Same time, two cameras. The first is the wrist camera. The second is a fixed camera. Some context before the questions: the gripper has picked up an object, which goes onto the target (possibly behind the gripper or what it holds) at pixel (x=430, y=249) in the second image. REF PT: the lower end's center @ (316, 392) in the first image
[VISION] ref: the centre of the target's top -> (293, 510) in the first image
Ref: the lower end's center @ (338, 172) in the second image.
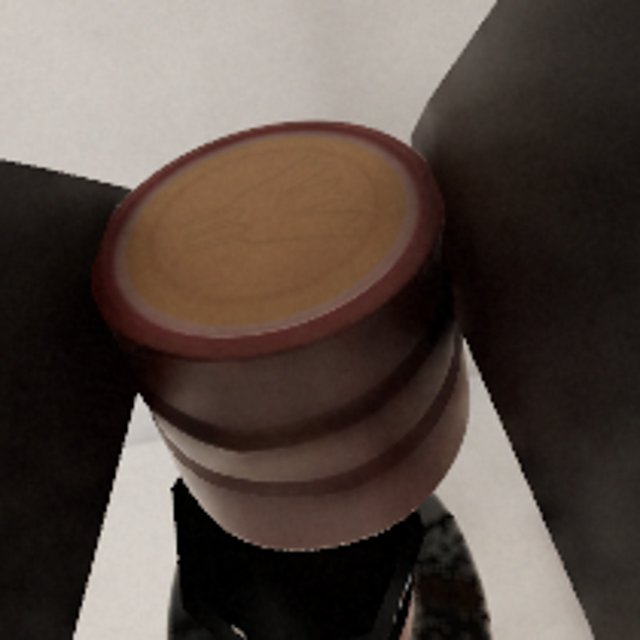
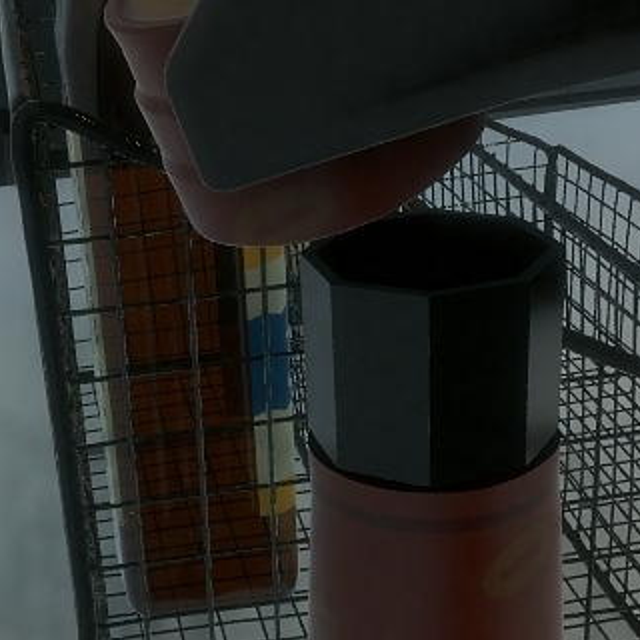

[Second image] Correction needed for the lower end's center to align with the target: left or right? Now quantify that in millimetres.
right, 9.2 mm
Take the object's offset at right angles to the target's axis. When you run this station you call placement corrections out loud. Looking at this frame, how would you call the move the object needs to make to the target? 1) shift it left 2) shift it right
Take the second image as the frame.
2
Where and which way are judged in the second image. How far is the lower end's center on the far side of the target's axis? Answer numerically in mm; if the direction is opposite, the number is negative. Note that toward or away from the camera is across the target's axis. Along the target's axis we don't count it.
2.2
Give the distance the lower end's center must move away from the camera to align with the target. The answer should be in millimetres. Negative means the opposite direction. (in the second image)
-2.2
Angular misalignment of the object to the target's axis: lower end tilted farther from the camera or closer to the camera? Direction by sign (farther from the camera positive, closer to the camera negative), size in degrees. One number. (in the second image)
10
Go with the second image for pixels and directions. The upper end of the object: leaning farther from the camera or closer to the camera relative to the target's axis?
closer
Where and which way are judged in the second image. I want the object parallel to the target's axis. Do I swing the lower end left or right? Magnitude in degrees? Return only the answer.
left, 16°
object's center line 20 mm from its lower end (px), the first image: (272, 248)
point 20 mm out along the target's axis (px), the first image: (274, 451)
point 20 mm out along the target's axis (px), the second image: (429, 52)
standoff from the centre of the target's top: 8.0 mm
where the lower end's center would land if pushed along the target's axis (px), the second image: (341, 245)
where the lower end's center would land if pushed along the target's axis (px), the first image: (319, 418)
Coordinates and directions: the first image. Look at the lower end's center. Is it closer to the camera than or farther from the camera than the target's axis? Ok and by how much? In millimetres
farther, 8.0 mm
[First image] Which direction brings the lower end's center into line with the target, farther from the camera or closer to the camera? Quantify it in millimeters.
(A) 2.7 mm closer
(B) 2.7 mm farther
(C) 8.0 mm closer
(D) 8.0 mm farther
C
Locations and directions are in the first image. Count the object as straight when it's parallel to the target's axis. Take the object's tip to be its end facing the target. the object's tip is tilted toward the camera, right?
yes
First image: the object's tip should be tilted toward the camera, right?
no
